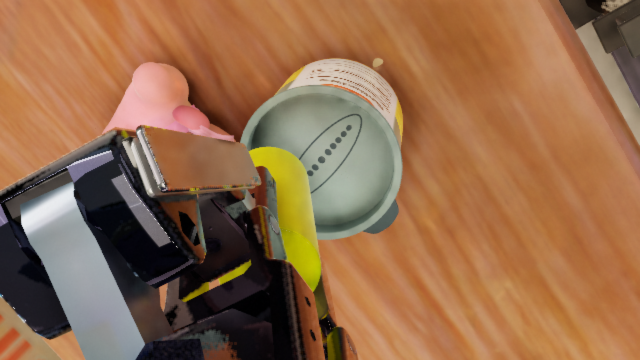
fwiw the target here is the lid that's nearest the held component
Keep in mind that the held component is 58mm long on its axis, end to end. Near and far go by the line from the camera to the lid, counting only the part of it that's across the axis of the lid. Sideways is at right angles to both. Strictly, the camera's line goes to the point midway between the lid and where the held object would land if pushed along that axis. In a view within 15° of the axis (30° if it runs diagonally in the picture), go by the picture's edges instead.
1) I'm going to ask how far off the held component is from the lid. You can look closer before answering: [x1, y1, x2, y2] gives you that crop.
[70, 0, 410, 340]
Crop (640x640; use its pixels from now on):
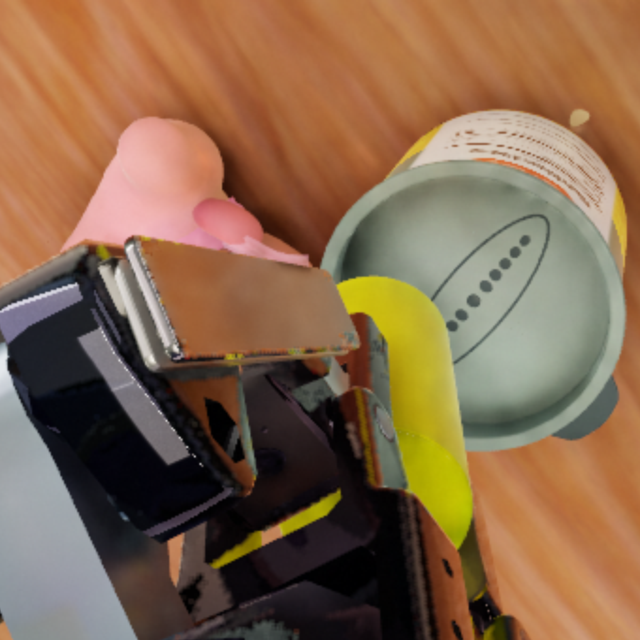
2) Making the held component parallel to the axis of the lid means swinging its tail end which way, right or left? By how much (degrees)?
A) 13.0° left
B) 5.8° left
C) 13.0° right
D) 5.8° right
A
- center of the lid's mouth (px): (467, 314)
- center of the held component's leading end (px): (373, 345)
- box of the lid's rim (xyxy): [332, 177, 609, 439]
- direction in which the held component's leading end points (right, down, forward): [-0.08, -0.42, 0.90]
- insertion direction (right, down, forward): [0.16, -0.39, 0.91]
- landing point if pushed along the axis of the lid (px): (396, 306)
